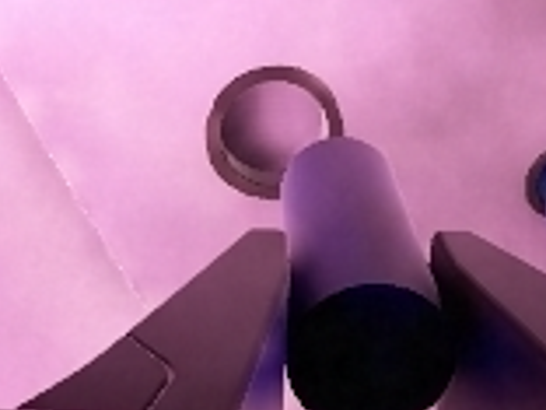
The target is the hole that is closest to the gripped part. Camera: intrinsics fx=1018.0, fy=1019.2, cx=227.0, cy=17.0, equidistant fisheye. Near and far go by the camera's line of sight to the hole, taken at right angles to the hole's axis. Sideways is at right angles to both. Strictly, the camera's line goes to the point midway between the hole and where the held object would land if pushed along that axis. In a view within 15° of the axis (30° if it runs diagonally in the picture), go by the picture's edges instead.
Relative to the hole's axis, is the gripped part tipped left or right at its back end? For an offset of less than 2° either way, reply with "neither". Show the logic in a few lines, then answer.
Leading end at (338, 191)
30 mm back along its center line: (357, 279)
If it were straight, that would be at (377, 275)
The difference has a component of 20.4 px left
At about 9.08 px/mm, that's 20.4 / 9.08 = 2.2 mm
Its back end leans asin(2.2 / 30) = 4° that way, so its leading end points right
So: left
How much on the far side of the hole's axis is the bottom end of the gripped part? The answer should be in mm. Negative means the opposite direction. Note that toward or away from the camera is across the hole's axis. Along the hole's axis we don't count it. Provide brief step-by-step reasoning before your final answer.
Leading end at (338, 191), hole at (274, 134)
Gap along the axis ≈ 21.2 mm
Pushed straight in, it lands at (319, 149)
Its miss has a component of 30.4 px farther from the camera
Scale that way ≈ 6.07 px/mm
Offset = 30.4 / 6.07 = 5.0 mm
So: 5.0
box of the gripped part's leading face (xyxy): [280, 135, 396, 244]
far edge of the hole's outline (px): (293, 182)
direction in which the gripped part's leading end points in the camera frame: [0.04, -0.16, 0.99]
